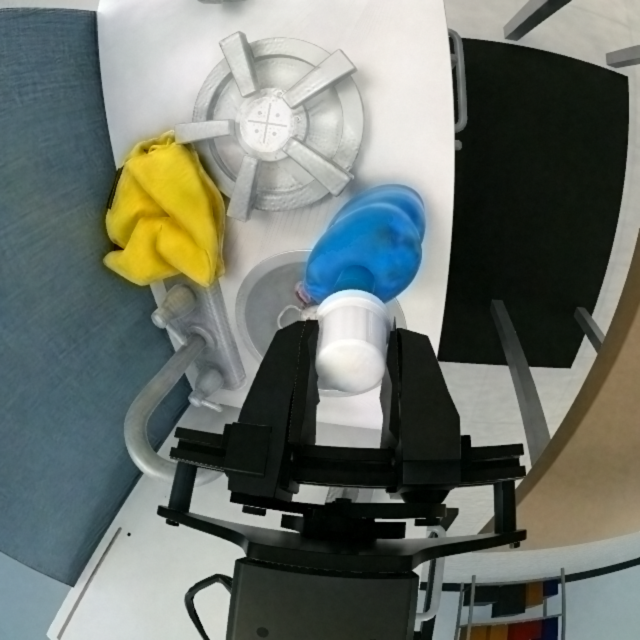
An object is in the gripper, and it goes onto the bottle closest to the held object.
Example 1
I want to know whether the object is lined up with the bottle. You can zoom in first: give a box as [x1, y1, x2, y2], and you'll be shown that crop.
[270, 240, 440, 410]
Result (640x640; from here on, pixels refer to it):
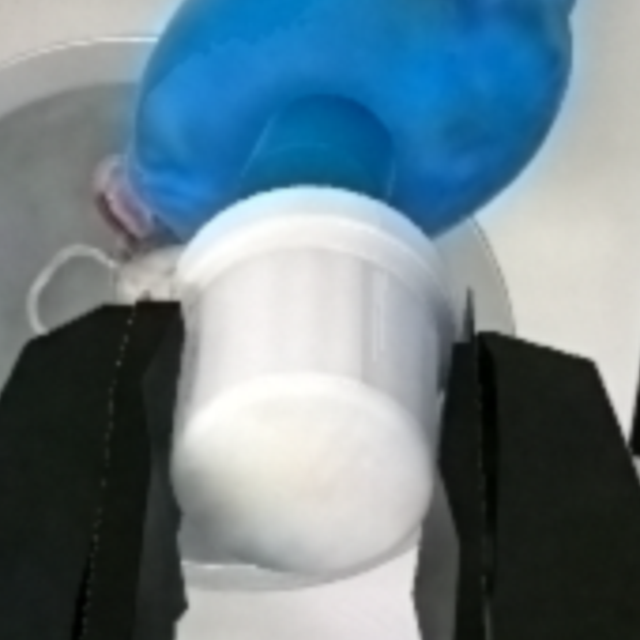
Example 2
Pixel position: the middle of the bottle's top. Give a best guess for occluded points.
[309, 209]
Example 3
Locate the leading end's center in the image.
[311, 309]
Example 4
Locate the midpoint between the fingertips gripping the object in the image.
[310, 354]
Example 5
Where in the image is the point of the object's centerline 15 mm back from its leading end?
[306, 415]
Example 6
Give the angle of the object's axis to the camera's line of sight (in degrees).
34
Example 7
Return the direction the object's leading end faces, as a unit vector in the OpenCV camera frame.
[0.11, -0.55, 0.83]
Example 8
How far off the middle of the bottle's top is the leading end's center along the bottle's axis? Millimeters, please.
19.1 mm
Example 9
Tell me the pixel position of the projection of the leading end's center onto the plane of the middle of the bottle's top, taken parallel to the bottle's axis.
[343, 207]
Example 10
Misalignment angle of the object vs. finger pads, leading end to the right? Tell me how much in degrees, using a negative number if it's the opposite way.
-1
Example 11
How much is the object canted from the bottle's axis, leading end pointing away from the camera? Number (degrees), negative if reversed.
2
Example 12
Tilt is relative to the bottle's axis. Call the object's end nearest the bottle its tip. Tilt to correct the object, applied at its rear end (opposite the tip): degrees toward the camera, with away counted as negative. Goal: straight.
-2°
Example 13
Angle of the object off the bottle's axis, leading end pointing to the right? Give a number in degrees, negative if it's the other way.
-8
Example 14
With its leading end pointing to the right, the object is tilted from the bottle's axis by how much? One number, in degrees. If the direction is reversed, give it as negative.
-8
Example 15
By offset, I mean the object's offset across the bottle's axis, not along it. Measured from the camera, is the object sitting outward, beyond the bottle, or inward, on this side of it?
Inward
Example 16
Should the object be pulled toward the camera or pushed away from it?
pushed
